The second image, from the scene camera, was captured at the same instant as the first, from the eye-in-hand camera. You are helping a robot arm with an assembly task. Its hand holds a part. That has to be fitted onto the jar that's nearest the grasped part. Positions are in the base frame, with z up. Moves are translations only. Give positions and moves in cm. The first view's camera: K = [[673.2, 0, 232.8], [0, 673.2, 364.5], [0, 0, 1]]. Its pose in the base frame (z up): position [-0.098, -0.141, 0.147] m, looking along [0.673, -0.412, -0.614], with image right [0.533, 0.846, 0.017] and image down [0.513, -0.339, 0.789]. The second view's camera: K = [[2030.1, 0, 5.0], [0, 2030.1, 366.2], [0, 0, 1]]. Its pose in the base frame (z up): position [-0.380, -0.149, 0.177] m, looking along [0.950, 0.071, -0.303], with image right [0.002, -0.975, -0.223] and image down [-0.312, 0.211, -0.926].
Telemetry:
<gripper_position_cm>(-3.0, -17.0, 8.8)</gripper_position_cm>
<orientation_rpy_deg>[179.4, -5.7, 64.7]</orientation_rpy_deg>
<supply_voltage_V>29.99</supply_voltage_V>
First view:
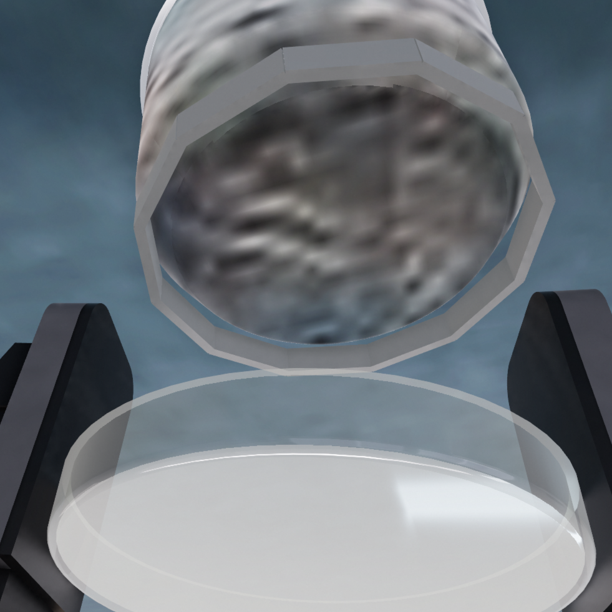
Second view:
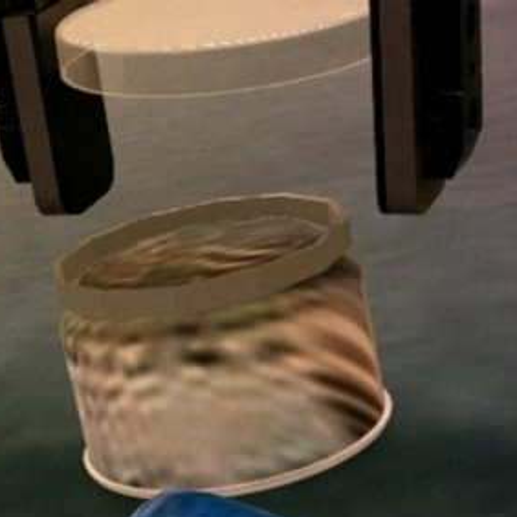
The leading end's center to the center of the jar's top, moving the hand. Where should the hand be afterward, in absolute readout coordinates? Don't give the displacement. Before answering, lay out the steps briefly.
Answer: Now at (-3.0, -17.0, 8.8)
Move by (-1.0, 1.2, -2.9)
x: -3.0 - 1.0 = -4.0
y: -17.0 + 1.2 = -15.8
z: 8.8 - 2.9 = 5.9
Final answer: (-4.0, -15.8, 5.9)

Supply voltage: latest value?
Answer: 29.99 V
